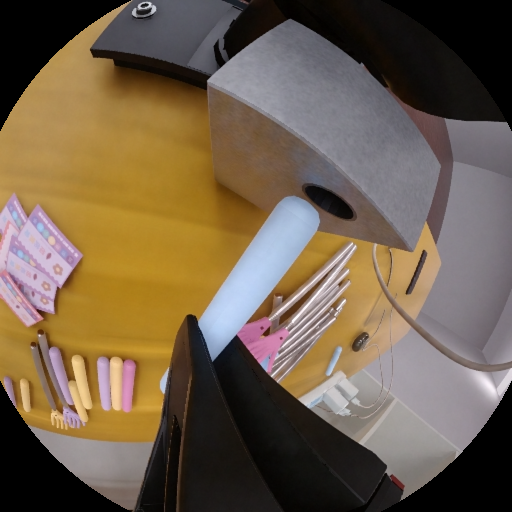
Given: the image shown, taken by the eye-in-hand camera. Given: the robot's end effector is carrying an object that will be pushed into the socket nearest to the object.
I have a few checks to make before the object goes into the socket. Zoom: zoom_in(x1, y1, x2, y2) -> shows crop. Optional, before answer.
zoom_in(170, 120, 440, 390)
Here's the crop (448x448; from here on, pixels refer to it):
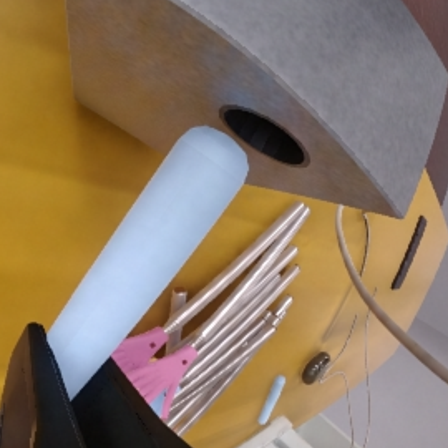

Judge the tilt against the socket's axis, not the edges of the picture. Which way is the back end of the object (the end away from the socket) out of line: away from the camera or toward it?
Away from the camera

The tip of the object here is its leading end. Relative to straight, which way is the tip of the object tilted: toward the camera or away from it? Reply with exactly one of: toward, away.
toward

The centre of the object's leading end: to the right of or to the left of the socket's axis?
left

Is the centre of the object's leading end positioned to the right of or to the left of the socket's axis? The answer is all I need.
left

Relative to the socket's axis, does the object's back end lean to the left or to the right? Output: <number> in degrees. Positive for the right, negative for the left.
-5

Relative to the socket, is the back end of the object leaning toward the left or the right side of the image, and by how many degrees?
Toward the left side, 5 degrees

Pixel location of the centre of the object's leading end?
[228, 137]

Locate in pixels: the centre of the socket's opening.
[263, 138]

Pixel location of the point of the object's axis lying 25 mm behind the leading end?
[145, 252]

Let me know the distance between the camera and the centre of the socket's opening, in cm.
5.9 cm

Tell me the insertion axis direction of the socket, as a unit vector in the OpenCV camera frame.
[0.52, -0.85, -0.08]

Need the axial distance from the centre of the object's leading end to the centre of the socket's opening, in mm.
3.6

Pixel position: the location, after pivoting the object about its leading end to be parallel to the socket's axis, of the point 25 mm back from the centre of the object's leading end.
[151, 262]

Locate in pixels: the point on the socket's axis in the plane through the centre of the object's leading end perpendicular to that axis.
[254, 155]

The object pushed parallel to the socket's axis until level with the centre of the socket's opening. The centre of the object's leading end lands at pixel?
[238, 120]
